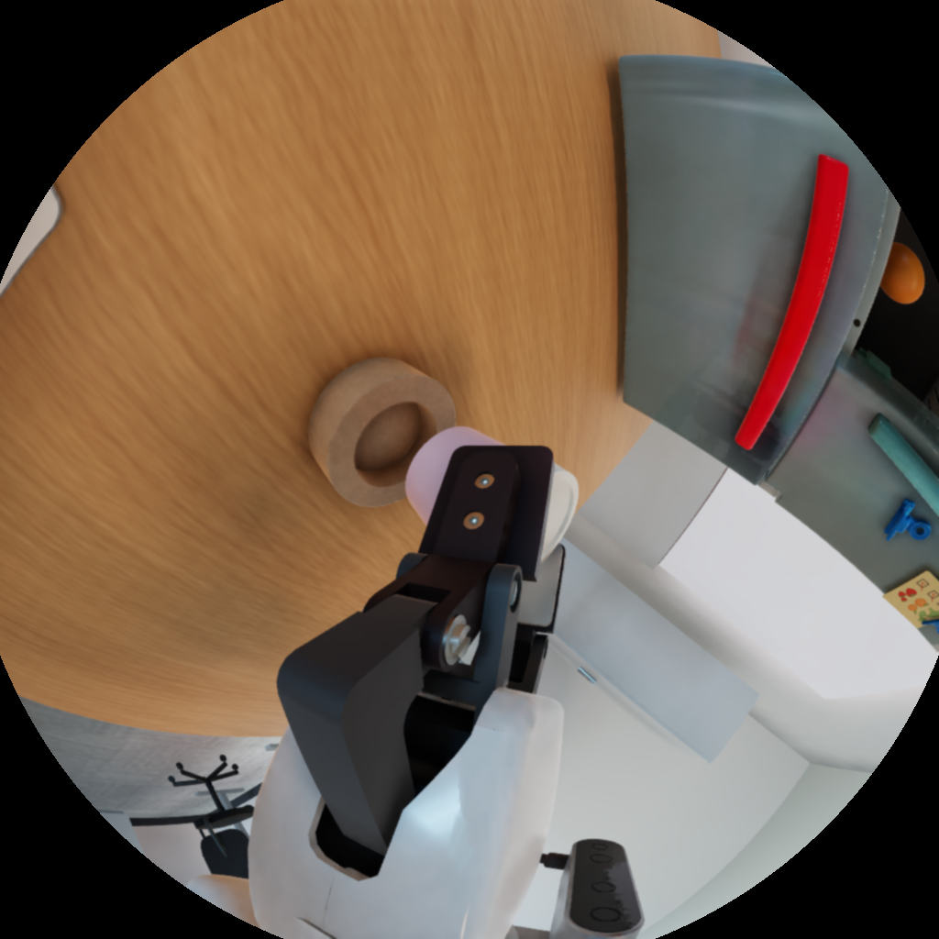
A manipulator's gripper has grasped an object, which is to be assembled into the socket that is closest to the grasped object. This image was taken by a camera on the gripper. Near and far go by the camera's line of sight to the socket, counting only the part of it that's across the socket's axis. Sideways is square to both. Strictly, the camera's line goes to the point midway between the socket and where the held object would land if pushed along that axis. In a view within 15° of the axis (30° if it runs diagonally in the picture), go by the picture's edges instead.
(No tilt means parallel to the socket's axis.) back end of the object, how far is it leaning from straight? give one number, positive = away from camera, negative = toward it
-6°
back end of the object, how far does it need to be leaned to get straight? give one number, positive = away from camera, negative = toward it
+6°
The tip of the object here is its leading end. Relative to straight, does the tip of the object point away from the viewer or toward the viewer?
away
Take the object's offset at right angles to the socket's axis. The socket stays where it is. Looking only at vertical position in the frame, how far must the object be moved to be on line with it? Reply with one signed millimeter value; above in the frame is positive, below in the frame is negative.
-6.9 mm
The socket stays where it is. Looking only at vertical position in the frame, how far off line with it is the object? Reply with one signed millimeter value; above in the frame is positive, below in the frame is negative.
+6.9 mm
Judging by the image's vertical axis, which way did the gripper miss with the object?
Up
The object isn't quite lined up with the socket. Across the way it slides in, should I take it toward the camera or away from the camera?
toward
